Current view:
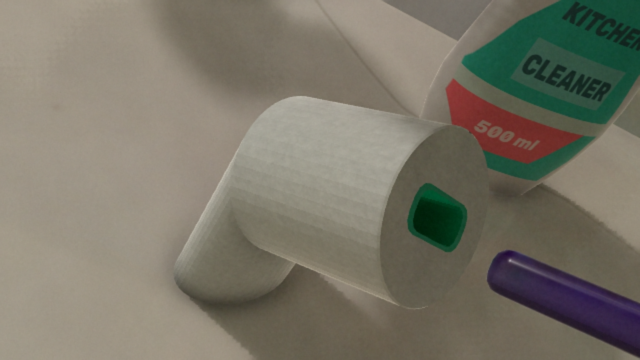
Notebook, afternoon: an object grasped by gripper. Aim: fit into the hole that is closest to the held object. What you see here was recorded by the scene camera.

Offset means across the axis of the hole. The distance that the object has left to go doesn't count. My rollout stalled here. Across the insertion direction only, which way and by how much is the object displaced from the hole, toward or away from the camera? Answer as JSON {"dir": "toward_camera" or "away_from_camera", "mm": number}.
{"dir": "toward_camera", "mm": 6.1}
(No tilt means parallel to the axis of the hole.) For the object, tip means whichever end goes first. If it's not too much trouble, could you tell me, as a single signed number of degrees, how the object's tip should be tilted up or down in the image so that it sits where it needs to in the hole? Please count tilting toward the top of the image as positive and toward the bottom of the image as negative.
-5.6°
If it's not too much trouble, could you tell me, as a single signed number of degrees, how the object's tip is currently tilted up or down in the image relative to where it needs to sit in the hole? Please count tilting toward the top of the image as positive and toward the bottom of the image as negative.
+5.6°
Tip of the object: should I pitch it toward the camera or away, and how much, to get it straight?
Away, 14.6°
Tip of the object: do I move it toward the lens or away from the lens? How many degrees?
Away from the lens, 14.6°
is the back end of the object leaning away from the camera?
yes
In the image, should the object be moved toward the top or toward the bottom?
Top
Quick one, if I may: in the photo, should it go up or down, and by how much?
Up, 7.6 mm
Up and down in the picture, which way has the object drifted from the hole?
Down
